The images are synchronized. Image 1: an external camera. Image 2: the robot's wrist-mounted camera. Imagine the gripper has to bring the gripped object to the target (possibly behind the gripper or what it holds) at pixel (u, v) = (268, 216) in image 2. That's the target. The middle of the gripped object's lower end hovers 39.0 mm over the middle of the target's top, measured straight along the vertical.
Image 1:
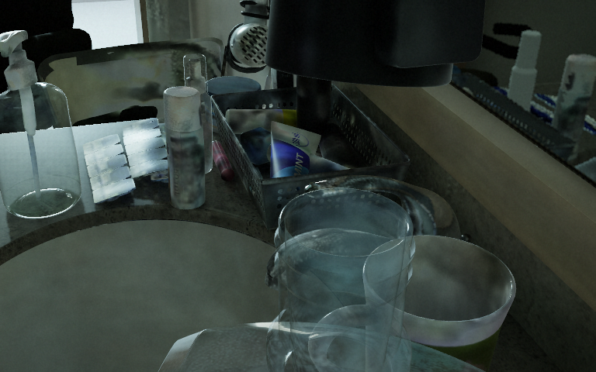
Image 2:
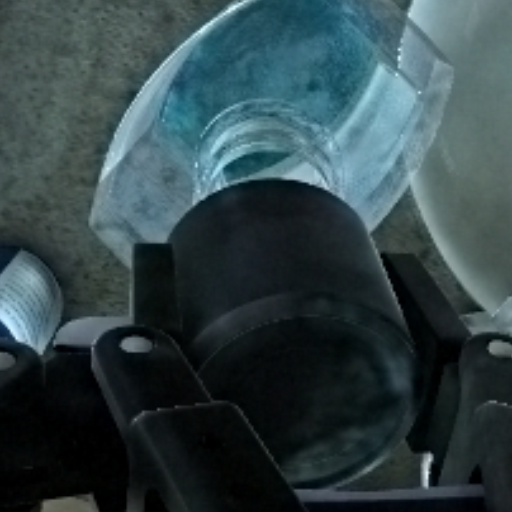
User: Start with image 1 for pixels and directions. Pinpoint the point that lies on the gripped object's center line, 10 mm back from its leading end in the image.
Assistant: [360, 28]

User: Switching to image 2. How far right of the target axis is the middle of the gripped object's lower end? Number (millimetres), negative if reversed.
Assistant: 0

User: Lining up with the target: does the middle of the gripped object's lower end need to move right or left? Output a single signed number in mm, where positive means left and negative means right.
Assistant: 0

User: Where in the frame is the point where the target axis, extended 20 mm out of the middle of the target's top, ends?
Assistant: [268, 242]

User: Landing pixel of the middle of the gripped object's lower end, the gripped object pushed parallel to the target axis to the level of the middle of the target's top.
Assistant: [268, 217]

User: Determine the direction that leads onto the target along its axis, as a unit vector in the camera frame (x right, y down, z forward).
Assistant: [0.17, -0.22, 0.96]

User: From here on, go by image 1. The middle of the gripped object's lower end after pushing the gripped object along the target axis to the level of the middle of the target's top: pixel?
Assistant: [346, 219]

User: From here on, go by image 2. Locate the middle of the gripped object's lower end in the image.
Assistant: [268, 274]

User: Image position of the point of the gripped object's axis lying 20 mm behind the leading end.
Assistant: [282, 331]

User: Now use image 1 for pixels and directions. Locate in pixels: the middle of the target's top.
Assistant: [346, 219]

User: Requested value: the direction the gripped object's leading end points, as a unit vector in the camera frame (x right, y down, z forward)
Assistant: [-0.09, 0.95, 0.28]

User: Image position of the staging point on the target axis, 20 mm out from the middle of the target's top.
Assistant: [350, 148]

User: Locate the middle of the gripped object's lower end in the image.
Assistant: [355, 72]

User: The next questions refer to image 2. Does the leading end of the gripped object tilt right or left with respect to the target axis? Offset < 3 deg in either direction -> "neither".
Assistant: Left

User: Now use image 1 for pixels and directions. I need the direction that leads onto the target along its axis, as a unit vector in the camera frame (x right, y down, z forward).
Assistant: [-0.02, 0.88, 0.48]

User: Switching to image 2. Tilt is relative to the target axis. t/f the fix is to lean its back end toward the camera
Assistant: true

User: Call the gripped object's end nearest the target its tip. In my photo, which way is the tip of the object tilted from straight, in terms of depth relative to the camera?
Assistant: Toward the camera
